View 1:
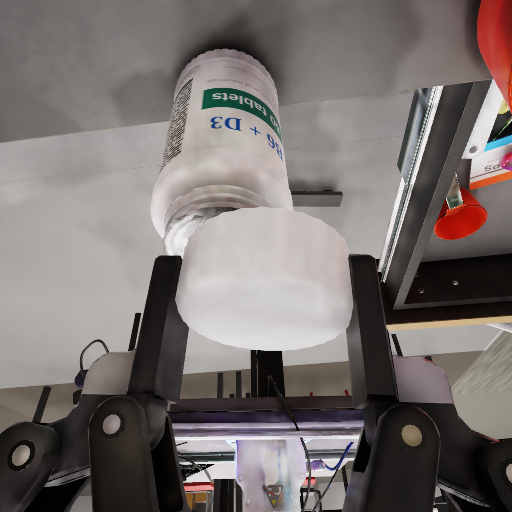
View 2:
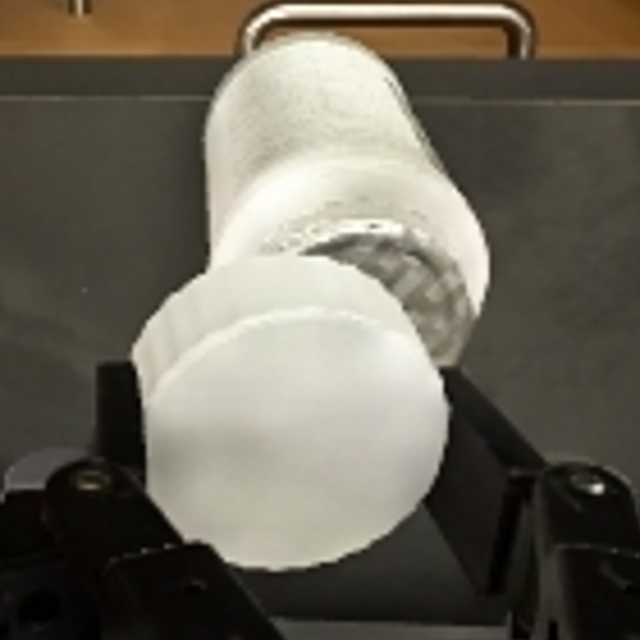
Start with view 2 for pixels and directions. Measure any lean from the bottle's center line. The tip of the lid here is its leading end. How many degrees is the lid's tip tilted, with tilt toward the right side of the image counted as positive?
-6°
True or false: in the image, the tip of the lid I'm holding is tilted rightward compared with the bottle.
False
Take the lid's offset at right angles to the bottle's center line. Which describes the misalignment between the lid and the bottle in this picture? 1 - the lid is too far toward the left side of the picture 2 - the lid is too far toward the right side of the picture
1
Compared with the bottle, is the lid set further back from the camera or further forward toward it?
Further back
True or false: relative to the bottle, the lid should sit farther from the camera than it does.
False
